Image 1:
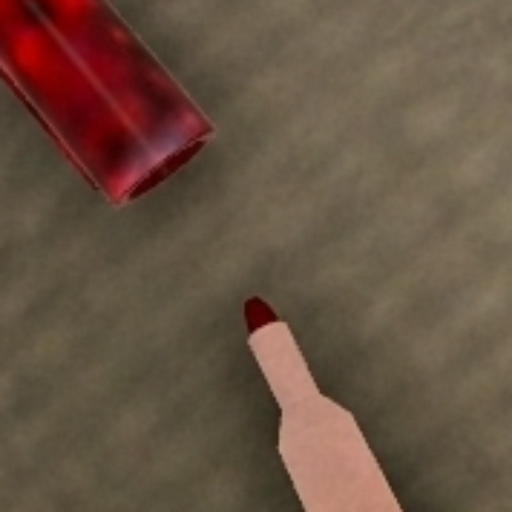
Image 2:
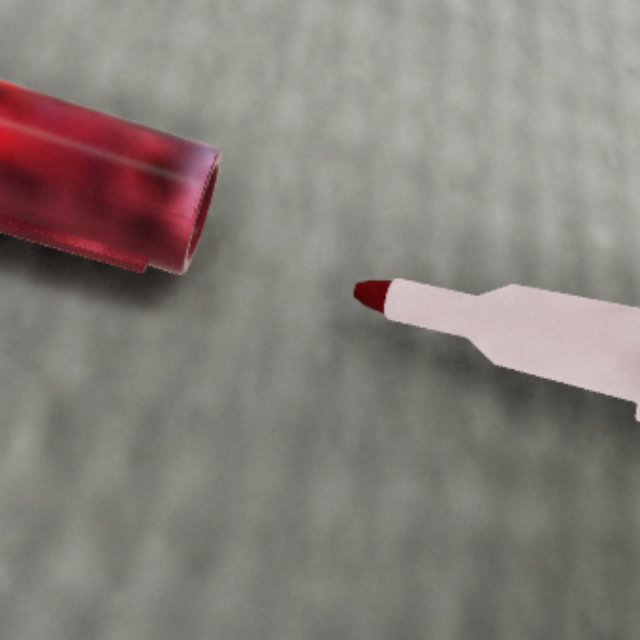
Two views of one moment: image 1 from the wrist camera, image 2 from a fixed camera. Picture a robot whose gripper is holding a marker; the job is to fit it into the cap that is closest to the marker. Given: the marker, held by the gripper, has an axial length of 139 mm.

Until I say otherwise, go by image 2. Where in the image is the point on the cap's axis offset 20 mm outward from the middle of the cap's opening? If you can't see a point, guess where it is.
(367, 263)

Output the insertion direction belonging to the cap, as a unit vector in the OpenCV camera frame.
[-0.92, -0.28, -0.26]

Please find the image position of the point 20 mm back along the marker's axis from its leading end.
(512, 325)

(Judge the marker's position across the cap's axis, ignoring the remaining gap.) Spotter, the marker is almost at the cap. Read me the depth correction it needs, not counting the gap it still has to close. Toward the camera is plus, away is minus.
+1.0 mm

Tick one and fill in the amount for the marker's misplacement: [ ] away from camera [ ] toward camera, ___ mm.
Away from camera, 1.0 mm

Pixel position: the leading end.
(356, 290)

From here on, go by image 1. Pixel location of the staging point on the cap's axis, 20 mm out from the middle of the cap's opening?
(265, 293)

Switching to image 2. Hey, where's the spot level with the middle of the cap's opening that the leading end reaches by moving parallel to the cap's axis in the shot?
(194, 241)

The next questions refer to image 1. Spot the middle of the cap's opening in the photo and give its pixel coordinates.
(166, 169)

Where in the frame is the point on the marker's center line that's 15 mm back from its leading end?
(301, 403)

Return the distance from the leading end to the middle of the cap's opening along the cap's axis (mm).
19.7 mm

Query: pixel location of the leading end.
(251, 300)

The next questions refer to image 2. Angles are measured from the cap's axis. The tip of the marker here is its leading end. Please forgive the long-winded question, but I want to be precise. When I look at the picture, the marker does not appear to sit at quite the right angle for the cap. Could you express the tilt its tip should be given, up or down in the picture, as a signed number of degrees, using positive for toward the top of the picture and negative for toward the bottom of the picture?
+4°

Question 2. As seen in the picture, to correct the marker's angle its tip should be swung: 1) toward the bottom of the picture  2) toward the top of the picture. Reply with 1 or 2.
2

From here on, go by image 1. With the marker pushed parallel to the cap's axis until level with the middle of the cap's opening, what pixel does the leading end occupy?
(156, 181)

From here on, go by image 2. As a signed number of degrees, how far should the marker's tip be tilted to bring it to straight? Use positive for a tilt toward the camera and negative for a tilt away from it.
+21°

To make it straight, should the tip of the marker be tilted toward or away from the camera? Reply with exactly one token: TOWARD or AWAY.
TOWARD

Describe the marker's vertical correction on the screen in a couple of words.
Move it up

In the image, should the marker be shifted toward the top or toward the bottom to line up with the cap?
Toward the top

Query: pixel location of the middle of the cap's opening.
(203, 212)

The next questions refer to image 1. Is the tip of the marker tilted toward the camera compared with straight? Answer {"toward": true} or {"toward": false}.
{"toward": false}

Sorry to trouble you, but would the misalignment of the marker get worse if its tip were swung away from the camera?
Yes
